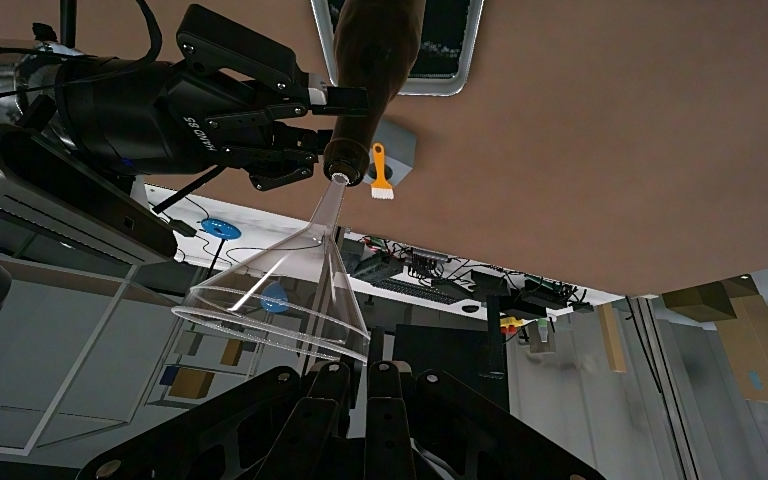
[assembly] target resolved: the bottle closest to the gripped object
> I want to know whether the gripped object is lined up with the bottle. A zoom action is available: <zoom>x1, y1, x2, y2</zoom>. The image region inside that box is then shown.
<zoom>280, 150, 380, 250</zoom>
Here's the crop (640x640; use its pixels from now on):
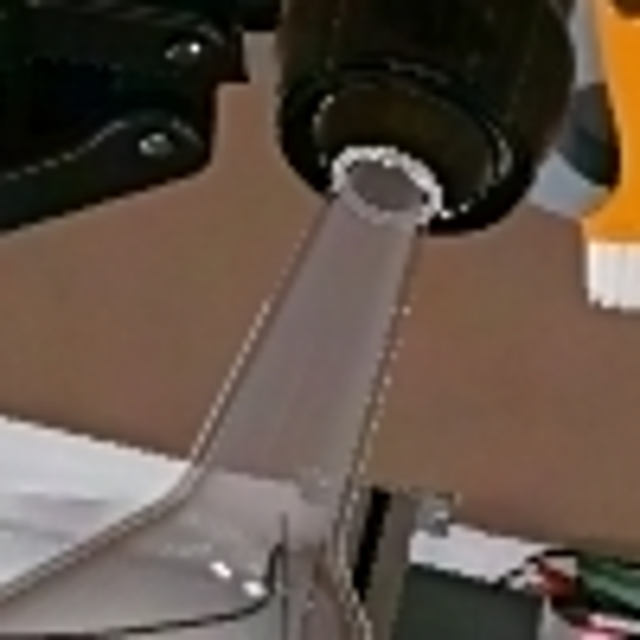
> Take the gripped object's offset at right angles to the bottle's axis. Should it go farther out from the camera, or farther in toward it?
Farther in toward the camera, 3 mm.
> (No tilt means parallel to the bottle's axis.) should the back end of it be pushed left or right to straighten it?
right
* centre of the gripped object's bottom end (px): [388, 181]
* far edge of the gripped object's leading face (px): [380, 214]
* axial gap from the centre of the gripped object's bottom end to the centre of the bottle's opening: 2 mm
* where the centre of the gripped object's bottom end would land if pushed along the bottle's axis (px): [391, 169]
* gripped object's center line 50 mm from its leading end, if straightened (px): [280, 586]
